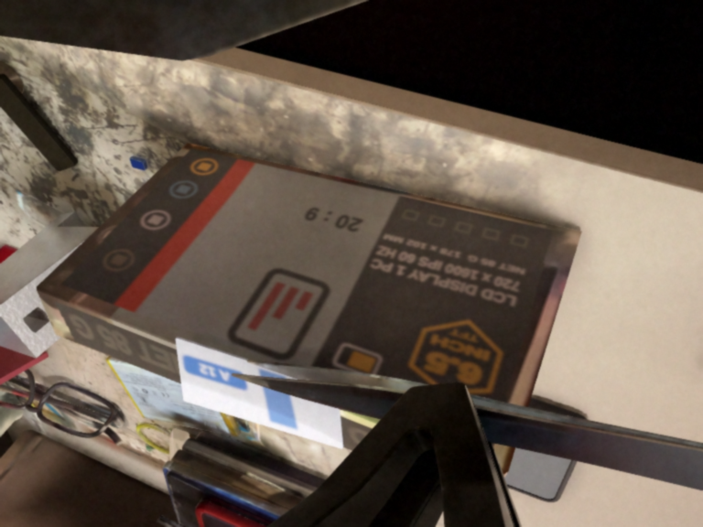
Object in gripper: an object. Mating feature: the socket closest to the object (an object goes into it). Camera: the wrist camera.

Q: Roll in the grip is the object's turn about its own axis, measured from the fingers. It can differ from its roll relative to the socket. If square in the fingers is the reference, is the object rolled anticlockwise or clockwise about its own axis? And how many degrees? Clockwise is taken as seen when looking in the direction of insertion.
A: 6° clockwise

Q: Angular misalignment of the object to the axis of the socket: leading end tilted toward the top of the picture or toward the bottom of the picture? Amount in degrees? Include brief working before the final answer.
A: Leading end at (239, 367)
50 mm back along its center line: (355, 392)
If it were straight, that would be at (354, 395)
The difference has a component of 3.1 px toward the top of the picture
At about 3.82 px/mm, that's 3.1 / 3.82 = 0.8 mm
Its tail end leans asin(0.8 / 50) = 1° that way, so its leading end points toward the bottom of the picture
Answer: 1° down

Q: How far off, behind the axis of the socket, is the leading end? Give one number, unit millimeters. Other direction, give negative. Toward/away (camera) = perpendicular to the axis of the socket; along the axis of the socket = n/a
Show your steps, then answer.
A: Leading end at (239, 367), socket at (36, 319)
Gap along the axis ≈ 151.1 mm
Pushed straight in, it lands at (44, 320)
Its miss has a component of 8.0 px away from the viewer
Scale that way ≈ 2.12 px/mm
Offset = 8.0 / 2.12 = 3.8 mm
Answer: 3.8
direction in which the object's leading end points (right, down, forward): [-0.73, -0.02, 0.68]
